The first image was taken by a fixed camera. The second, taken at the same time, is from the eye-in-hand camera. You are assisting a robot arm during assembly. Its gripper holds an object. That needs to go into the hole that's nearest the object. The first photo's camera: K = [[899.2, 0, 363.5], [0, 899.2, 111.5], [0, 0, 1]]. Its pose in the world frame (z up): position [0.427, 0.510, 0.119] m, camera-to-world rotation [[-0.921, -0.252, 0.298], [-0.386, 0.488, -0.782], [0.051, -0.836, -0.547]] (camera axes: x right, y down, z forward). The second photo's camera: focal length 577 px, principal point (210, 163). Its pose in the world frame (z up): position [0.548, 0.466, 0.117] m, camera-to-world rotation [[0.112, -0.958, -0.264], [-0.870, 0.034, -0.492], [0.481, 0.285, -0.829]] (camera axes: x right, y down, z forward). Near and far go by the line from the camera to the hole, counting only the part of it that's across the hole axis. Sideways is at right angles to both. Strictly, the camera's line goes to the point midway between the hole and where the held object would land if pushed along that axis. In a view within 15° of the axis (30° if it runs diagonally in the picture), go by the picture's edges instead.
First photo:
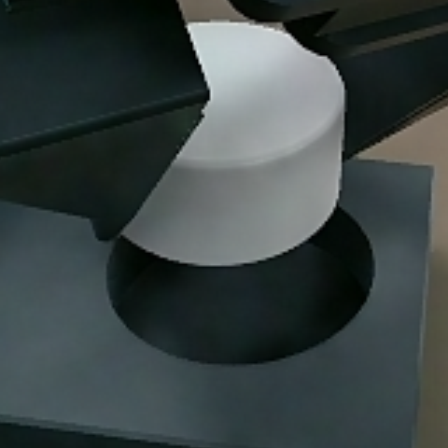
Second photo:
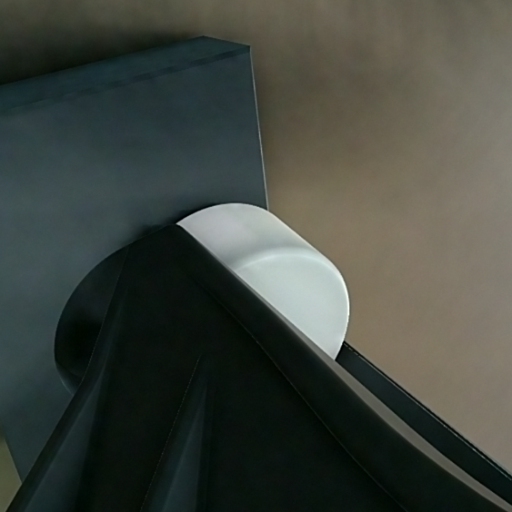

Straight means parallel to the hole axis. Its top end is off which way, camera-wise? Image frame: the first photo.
Toward the camera.
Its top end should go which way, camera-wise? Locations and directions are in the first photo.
Away from the camera.
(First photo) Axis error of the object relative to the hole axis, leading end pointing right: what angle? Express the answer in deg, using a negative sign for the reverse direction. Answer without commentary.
-1
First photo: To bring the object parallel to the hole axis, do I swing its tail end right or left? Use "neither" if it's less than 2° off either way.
neither
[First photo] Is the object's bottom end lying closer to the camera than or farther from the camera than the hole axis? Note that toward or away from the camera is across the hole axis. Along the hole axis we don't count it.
farther
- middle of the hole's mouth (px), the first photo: (242, 261)
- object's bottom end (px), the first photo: (222, 180)
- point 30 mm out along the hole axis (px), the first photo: (237, 101)
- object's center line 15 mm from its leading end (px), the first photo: (221, 108)
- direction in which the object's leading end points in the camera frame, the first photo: [-0.08, 0.80, 0.60]
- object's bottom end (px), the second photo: (215, 289)
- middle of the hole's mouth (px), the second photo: (153, 326)
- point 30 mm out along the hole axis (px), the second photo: (225, 419)
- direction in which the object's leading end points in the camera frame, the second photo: [-0.44, -0.34, 0.83]
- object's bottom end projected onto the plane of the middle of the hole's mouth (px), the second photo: (203, 278)
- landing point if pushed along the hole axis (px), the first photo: (223, 205)
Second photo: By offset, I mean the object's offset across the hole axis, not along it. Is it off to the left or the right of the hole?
right
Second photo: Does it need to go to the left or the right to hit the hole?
left
